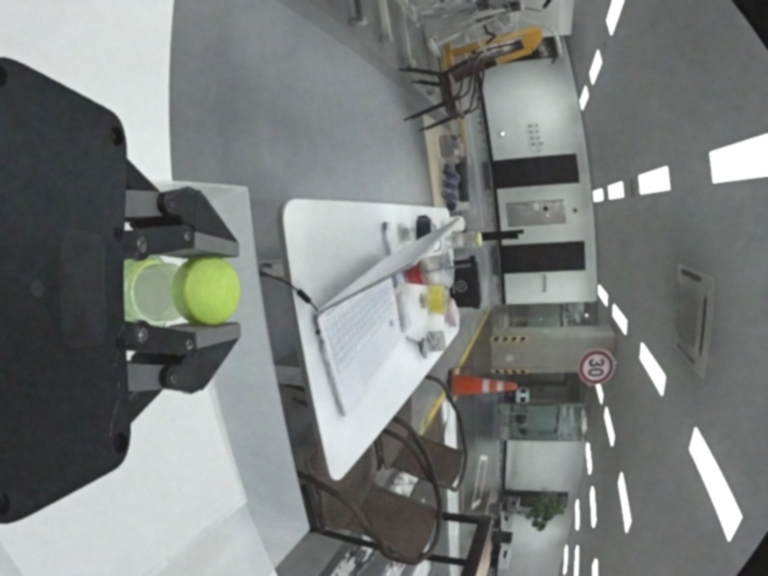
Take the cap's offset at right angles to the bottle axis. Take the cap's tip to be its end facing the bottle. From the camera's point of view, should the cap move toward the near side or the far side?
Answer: Toward the near side.
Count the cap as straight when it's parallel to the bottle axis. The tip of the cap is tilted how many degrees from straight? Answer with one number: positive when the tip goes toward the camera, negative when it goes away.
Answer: -9.4°
